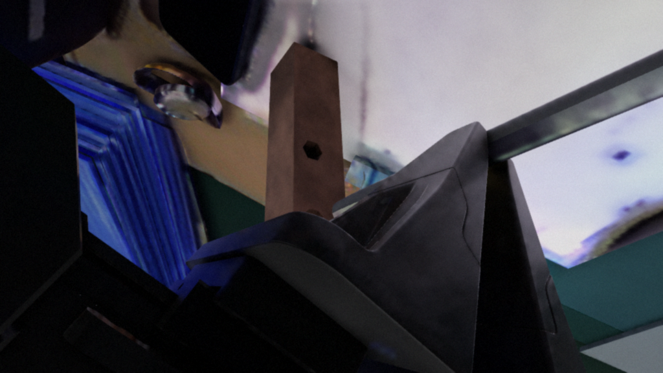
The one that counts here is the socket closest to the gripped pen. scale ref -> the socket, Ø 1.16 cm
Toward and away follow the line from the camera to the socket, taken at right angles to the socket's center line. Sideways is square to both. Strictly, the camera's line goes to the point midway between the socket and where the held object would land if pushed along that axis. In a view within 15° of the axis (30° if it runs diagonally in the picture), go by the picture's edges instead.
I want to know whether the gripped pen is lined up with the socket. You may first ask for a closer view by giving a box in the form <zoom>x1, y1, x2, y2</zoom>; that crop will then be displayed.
<zoom>270, 200, 370, 300</zoom>
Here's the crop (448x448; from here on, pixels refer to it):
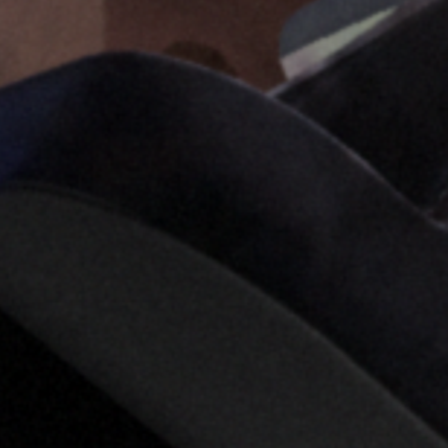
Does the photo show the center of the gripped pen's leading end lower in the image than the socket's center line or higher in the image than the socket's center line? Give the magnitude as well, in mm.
Lower, 2 mm
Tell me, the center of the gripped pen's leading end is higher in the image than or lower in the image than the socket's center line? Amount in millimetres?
Lower, 2 mm
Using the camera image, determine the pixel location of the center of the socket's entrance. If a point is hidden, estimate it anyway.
(197, 95)
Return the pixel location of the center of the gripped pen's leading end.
(313, 60)
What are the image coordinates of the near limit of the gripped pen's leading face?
(277, 80)
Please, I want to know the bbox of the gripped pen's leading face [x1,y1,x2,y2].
[271, 11, 353, 110]
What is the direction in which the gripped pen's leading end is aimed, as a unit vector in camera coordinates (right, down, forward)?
[-0.58, 0.31, 0.75]
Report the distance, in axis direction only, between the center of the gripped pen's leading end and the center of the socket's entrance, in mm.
18 mm
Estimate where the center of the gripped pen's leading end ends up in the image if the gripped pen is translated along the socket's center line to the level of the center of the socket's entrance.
(212, 114)
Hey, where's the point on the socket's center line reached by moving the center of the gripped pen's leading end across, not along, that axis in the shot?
(297, 38)
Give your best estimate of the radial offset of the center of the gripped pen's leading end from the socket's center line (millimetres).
2 mm
